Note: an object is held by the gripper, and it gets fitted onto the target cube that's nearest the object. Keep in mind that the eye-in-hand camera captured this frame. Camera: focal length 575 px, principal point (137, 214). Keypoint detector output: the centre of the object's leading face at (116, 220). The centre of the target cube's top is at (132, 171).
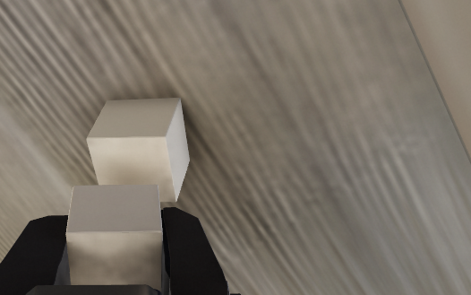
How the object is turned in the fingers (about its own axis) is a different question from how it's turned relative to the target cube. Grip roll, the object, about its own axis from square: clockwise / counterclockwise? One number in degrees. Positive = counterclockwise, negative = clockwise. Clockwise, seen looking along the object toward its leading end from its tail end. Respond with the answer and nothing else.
0

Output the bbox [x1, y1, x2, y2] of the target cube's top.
[84, 137, 177, 204]

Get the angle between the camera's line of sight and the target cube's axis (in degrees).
41°

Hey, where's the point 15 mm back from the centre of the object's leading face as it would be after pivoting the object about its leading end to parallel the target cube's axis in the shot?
(104, 250)

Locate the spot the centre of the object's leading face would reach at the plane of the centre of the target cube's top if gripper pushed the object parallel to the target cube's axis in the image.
(132, 184)

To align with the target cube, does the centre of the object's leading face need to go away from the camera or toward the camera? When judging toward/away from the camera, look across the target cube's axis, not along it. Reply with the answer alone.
toward

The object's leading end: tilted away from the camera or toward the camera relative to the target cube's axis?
away

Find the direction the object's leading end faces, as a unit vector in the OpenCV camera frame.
[-0.02, -0.56, 0.83]

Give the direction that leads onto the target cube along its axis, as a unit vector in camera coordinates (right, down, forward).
[0.25, -0.66, 0.71]

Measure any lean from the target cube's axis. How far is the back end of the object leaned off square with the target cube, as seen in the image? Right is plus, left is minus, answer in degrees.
12°

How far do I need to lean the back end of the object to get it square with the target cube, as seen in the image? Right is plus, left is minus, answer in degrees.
-12°

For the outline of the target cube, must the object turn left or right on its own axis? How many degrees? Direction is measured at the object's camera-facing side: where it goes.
left, 9°

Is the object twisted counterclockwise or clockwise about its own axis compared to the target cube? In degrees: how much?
clockwise, 9°

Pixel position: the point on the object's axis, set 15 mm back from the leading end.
(116, 246)

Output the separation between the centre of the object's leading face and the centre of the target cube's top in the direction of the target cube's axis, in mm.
20.9 mm
